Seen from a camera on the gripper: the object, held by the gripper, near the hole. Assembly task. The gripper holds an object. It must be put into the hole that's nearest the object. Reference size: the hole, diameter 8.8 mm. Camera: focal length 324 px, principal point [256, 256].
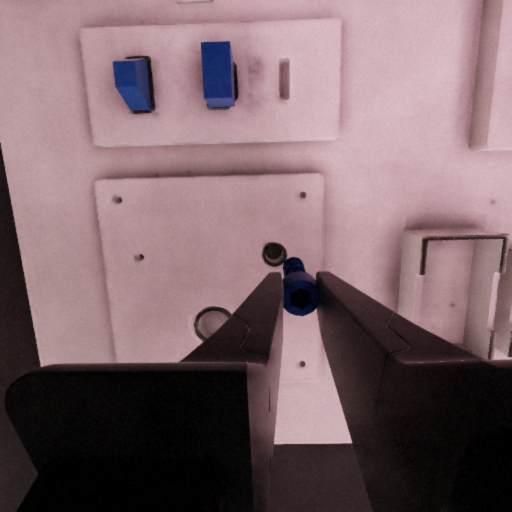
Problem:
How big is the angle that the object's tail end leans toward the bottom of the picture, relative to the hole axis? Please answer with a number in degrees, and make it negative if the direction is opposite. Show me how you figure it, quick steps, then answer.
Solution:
Leading end at [293, 266]
20 mm back along its center line: [298, 287]
If it were straight, that would be at [299, 280]
The difference has a component of 7.9 px toward the bottom of the picture
At about 2.84 px/mm, that's 7.9 / 2.84 = 2.8 mm
Its tail end leans asin(2.8 / 20) = 8° that way, so its leading end points toward the top of the picture
Answer: 8
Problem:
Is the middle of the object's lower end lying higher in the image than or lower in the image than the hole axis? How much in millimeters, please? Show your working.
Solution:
Leading end at [293, 266], hole at [274, 254]
Gap along the axis ≈ 34.2 mm
Pushed straight in, it lands at [286, 249]
Its miss has a component of 4.7 px toward the top of the picture
Scale that way ≈ 1.96 px/mm
Offset = 4.7 / 1.96 = 2.4 mm
Answer: higher, 2.4 mm
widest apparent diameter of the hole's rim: 18 px
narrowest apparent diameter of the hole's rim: 17 px
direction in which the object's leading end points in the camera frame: [0.02, -0.34, 0.94]
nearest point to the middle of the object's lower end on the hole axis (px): [277, 271]
